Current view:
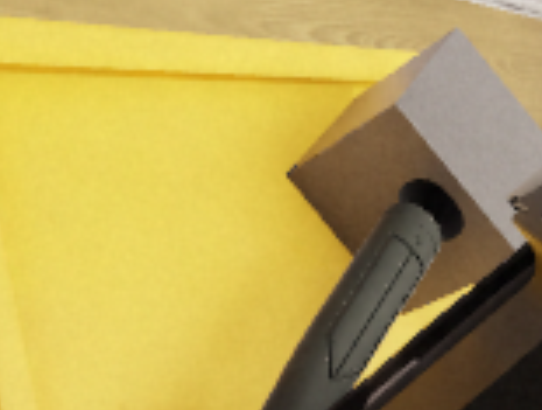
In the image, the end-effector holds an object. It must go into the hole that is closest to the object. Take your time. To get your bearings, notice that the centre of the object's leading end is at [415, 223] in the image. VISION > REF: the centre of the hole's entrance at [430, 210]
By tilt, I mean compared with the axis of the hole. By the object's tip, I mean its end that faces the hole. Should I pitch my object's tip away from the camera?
Yes.
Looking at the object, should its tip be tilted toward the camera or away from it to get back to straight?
away
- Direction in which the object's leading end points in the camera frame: [0.52, -0.50, 0.70]
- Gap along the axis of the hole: 8.7 mm
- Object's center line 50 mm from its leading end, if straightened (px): [344, 337]
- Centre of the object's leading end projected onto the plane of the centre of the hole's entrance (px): [426, 207]
